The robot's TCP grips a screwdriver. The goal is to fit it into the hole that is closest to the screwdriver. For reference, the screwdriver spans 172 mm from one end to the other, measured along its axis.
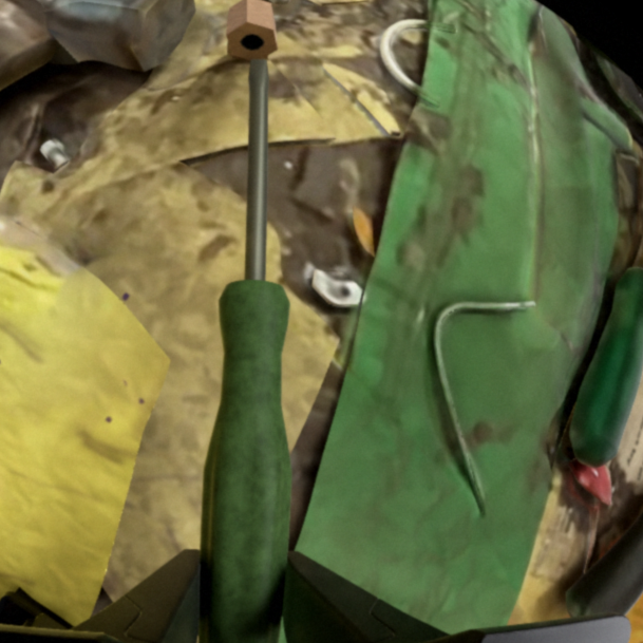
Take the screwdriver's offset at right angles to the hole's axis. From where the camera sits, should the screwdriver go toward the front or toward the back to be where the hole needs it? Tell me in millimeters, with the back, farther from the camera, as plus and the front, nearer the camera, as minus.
+3.7 mm

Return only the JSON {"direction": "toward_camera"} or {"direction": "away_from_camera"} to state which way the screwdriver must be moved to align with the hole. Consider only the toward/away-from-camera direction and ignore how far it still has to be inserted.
{"direction": "away_from_camera"}

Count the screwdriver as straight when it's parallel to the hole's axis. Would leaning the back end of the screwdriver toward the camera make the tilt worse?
No

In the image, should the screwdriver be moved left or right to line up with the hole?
Left

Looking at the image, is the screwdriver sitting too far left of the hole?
No
